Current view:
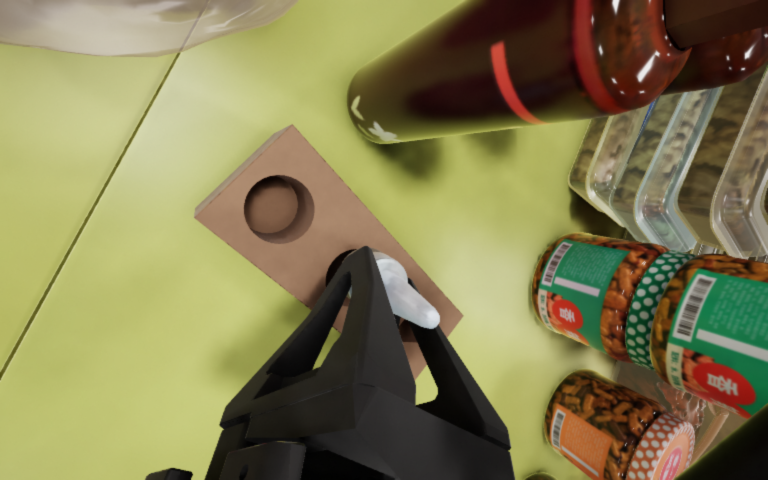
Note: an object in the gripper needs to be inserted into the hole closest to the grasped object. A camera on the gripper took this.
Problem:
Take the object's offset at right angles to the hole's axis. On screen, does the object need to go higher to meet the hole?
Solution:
No
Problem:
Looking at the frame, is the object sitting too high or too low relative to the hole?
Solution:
Too high
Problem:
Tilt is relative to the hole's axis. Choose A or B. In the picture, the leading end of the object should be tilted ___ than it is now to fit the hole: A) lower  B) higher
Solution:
A
